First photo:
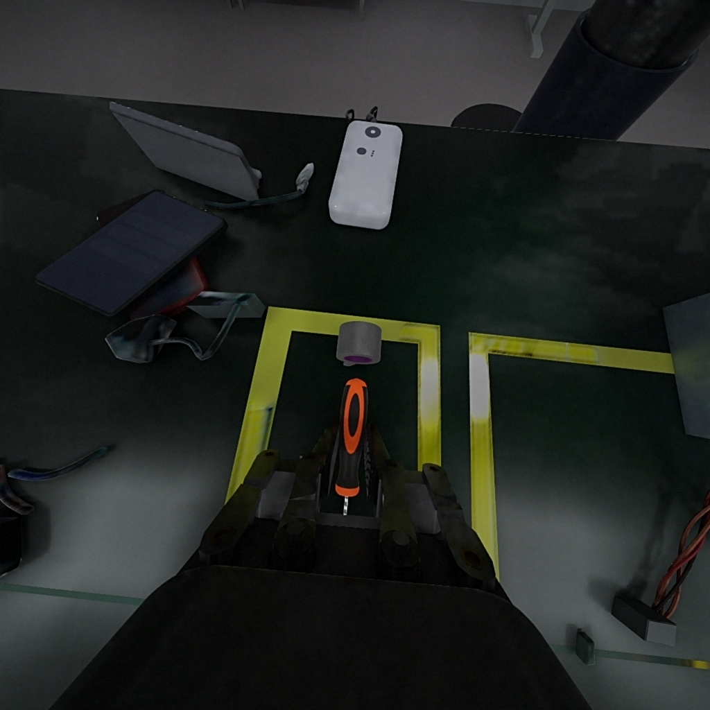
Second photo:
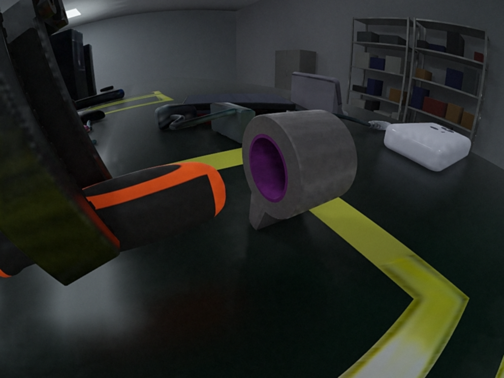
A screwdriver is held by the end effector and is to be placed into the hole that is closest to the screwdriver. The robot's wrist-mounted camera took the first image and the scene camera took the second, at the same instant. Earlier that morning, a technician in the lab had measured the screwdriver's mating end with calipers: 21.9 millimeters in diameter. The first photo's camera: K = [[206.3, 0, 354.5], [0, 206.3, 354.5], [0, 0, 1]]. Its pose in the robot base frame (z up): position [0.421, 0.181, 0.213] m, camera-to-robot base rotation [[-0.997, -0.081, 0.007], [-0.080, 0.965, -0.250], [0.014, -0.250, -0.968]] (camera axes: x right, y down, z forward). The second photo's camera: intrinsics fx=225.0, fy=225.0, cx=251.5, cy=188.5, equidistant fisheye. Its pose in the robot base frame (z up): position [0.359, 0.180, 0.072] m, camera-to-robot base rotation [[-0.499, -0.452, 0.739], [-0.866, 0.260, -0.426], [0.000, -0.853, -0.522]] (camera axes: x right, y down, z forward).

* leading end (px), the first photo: (356, 378)
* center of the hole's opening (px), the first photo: (358, 359)
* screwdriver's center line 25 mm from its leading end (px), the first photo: (354, 407)
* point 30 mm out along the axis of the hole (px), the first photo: (355, 393)
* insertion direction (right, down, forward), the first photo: [0.08, -0.96, 0.25]
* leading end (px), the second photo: (224, 184)
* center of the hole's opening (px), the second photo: (266, 168)
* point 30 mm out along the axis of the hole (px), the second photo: (185, 190)
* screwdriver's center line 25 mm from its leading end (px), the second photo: (150, 205)
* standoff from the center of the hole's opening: 16.7 mm
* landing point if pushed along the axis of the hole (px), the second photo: (266, 173)
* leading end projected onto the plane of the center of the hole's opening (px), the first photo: (358, 359)
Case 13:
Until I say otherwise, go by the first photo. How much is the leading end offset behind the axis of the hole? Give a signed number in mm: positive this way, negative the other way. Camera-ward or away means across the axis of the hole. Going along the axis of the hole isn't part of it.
1.7
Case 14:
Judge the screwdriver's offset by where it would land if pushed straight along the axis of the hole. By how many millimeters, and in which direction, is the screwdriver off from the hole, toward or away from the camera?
1.7 mm away from the camera
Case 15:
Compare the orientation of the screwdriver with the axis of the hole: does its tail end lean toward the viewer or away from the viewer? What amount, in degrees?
0°
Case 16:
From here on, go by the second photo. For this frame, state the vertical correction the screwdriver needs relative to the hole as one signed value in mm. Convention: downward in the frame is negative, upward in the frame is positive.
+1.6 mm
